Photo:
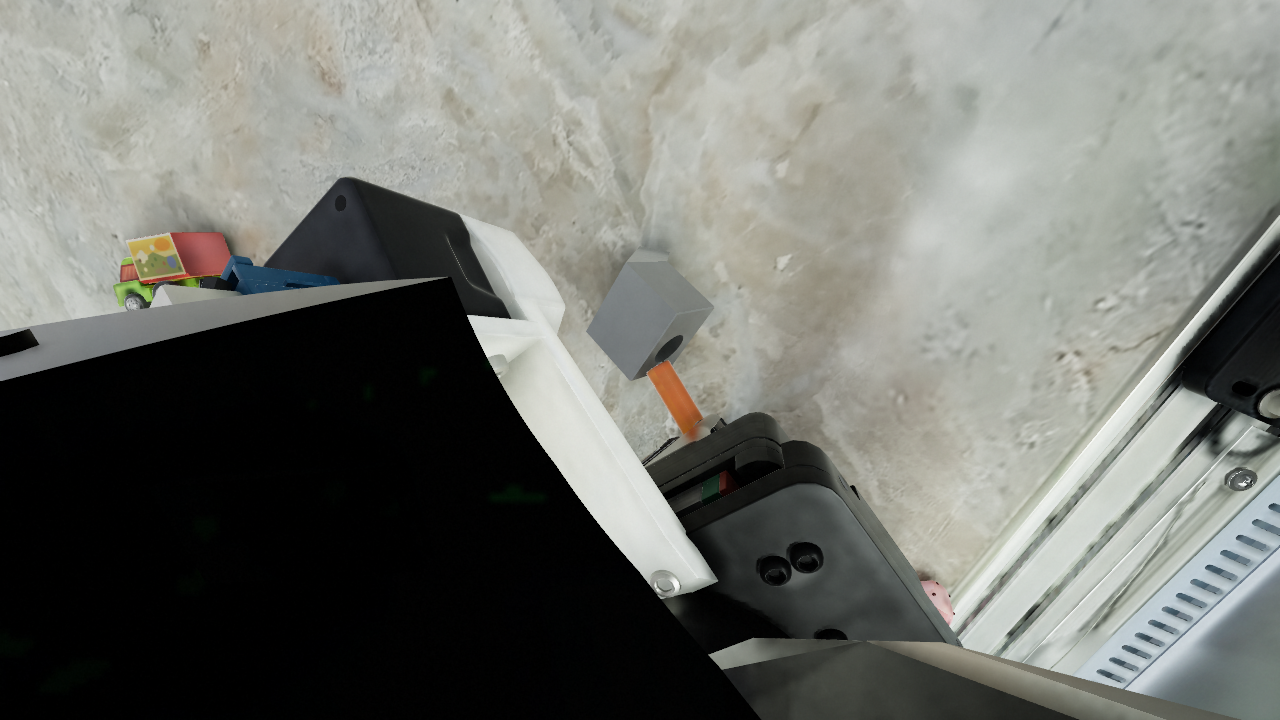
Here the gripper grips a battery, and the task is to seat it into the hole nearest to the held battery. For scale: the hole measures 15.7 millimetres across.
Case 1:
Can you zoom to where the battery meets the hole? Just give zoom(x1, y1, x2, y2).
zoom(600, 310, 740, 450)
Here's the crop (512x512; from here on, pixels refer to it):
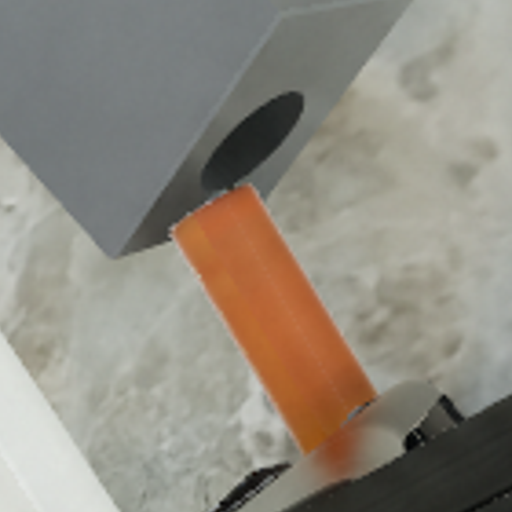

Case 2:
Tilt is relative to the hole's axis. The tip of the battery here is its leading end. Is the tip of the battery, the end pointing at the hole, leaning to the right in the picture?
Yes

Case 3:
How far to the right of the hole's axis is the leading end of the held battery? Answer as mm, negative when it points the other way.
-8.3

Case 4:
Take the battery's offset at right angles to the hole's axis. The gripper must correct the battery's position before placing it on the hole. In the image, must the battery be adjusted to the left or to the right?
To the right

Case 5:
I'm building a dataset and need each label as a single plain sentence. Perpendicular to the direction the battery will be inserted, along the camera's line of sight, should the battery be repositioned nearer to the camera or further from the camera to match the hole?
It should be repositioned further from the camera.

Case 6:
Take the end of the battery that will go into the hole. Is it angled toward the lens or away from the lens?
Toward the lens

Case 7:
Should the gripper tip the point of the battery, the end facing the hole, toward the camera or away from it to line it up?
Away from it

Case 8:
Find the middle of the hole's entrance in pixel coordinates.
(252, 142)

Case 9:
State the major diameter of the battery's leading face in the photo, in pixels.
96 px

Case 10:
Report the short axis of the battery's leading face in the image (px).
7 px

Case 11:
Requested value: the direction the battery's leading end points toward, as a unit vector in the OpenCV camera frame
[-0.51, -0.85, 0.10]

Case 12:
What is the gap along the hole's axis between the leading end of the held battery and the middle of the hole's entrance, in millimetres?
4.1 mm

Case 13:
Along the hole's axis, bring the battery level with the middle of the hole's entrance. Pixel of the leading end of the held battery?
(183, 177)

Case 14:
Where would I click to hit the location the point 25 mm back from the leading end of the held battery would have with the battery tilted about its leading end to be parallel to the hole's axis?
(363, 371)
